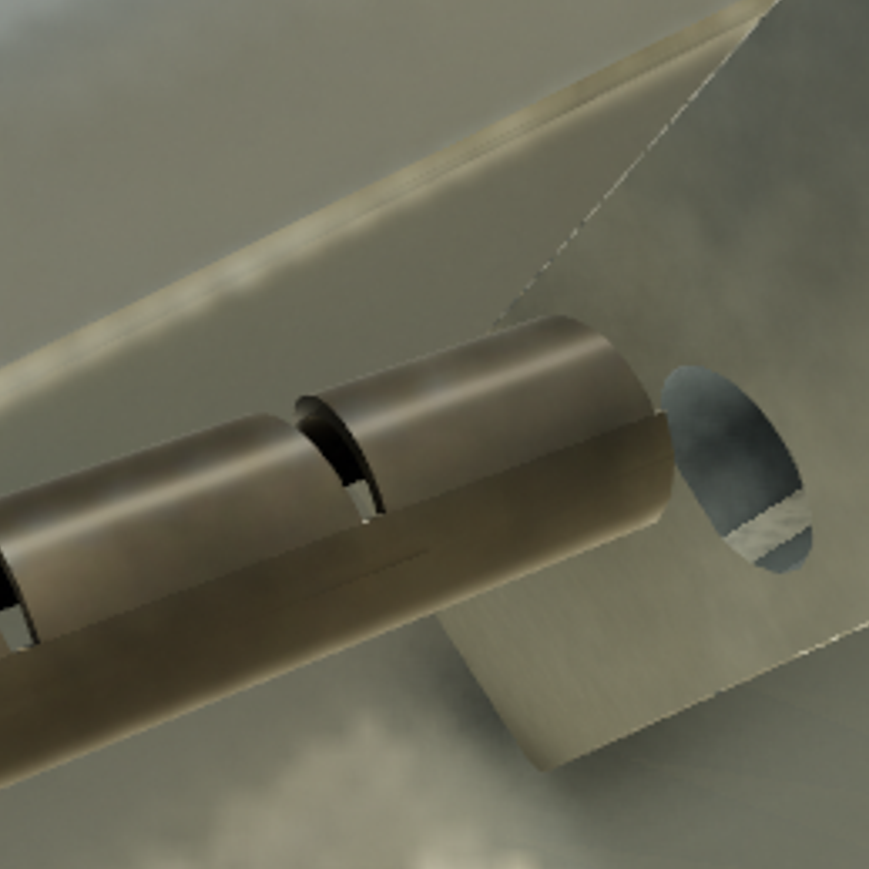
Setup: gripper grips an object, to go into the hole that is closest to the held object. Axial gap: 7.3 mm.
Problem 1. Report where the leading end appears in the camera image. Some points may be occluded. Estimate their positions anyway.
(604, 419)

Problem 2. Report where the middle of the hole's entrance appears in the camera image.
(735, 471)

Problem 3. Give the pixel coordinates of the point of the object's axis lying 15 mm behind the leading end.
(329, 521)

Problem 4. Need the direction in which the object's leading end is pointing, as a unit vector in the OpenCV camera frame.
[0.75, -0.37, 0.54]

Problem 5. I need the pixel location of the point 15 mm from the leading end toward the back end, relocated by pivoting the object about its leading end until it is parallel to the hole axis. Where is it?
(338, 574)

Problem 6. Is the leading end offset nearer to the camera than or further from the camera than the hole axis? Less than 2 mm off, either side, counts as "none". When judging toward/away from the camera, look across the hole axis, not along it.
Nearer

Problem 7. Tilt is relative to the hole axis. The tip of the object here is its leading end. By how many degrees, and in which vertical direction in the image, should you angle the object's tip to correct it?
8° up

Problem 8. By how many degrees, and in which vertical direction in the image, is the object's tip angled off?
8° down

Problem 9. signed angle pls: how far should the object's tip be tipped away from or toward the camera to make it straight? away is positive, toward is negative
-8°

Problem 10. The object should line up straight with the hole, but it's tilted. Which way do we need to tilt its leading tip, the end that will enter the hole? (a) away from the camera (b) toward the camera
b
